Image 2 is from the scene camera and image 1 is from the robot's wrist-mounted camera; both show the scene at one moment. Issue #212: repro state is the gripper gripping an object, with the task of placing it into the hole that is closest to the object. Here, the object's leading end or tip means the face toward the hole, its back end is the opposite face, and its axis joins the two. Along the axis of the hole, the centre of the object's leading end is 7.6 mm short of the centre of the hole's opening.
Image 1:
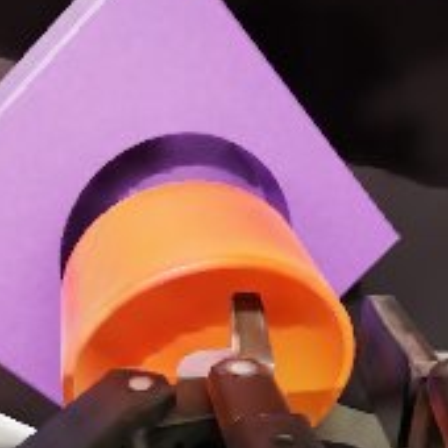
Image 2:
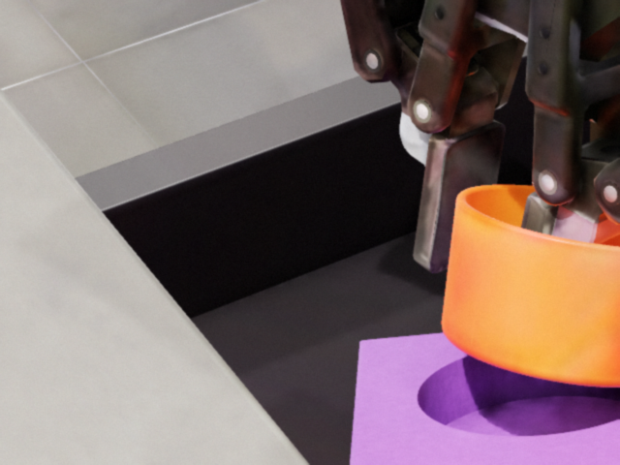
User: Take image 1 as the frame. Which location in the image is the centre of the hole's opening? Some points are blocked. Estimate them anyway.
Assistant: (181, 258)

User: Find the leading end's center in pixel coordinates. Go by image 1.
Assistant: (182, 286)

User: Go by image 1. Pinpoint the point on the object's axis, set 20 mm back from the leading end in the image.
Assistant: (198, 339)

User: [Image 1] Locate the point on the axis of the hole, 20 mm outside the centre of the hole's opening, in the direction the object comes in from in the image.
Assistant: (209, 286)

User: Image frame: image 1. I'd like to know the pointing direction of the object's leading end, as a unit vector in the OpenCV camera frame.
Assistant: [-0.18, -0.64, 0.75]

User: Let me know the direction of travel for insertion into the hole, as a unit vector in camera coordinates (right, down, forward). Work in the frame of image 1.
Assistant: [-0.31, -0.42, 0.85]

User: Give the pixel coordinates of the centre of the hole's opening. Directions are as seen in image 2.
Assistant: (540, 386)

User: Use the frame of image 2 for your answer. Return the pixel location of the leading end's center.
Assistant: (556, 352)

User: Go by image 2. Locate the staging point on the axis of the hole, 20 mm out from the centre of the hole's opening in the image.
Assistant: (533, 308)

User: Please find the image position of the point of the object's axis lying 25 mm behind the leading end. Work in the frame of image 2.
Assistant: (574, 253)

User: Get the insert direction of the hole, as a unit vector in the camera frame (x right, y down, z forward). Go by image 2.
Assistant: [0.12, 0.94, 0.31]

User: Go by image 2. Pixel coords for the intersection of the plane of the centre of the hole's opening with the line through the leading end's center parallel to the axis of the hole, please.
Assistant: (559, 382)

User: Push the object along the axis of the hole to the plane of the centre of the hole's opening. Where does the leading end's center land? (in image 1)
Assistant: (173, 275)

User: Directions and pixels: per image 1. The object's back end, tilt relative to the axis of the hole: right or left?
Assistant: left

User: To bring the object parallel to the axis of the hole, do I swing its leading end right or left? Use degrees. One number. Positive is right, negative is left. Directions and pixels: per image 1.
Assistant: -7

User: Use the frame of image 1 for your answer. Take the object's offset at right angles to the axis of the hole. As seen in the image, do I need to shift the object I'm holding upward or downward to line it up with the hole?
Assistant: upward

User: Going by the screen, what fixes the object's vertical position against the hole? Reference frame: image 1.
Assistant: Bring it higher

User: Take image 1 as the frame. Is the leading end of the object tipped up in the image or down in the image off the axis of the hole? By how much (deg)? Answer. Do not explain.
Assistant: up, 14°

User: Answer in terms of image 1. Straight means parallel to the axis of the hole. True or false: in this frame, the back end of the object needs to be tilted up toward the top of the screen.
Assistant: True

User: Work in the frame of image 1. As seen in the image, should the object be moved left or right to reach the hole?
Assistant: Right

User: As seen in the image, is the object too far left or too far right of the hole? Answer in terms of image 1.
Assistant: Too far left

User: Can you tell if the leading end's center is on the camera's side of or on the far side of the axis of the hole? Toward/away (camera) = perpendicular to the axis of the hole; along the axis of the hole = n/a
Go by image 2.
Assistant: far side

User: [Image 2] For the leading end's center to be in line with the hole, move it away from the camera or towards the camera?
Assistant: towards
